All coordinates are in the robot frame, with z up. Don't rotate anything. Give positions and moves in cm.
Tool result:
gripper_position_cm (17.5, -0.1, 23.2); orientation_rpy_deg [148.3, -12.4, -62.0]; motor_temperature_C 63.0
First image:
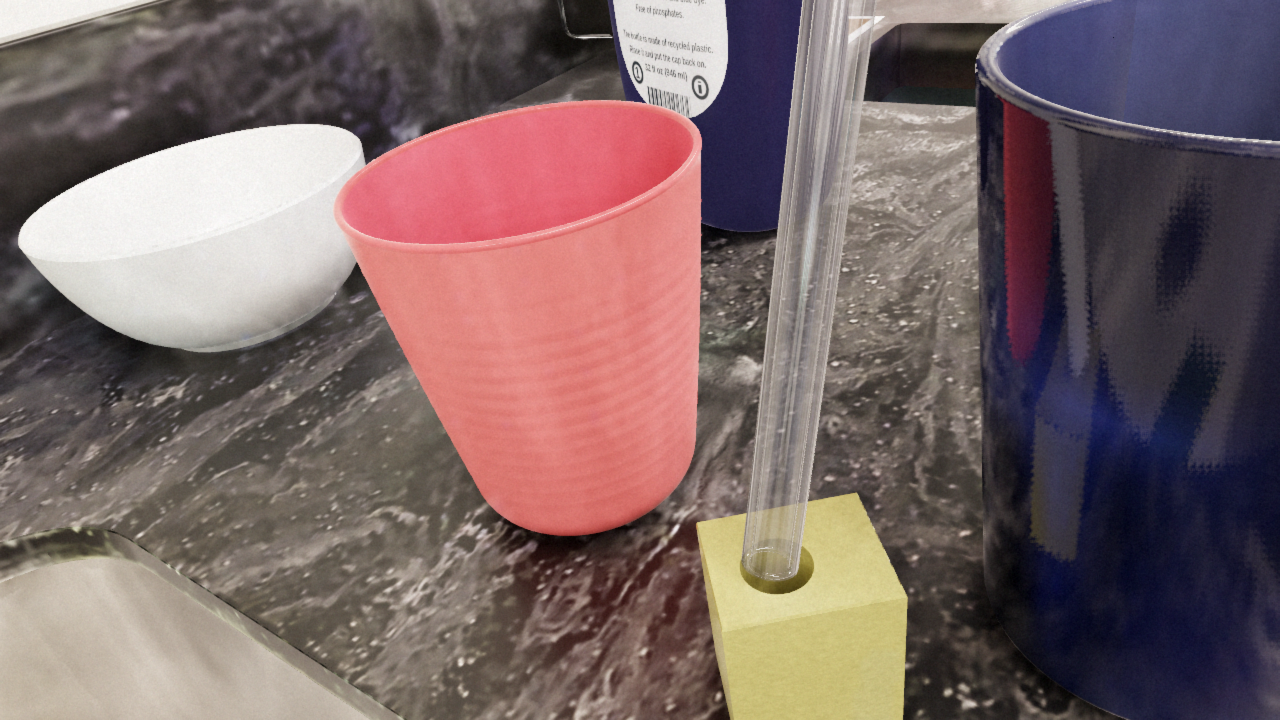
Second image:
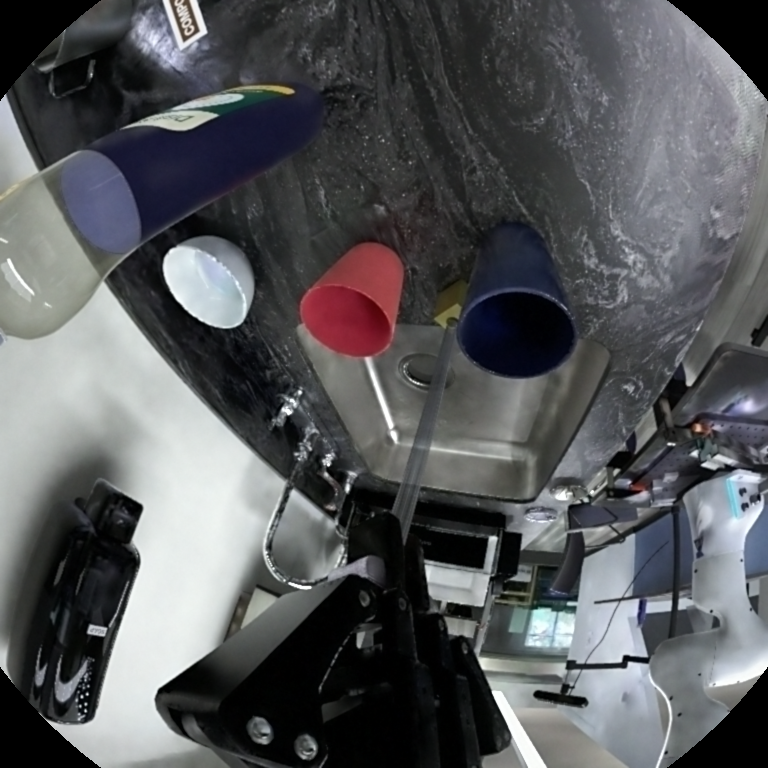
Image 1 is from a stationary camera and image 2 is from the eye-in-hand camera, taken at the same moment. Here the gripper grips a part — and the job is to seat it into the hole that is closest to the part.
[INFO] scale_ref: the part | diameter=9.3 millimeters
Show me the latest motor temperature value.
63.0 C

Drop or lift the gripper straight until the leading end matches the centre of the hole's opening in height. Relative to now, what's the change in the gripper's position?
(0.0, 0.0, -0.1)
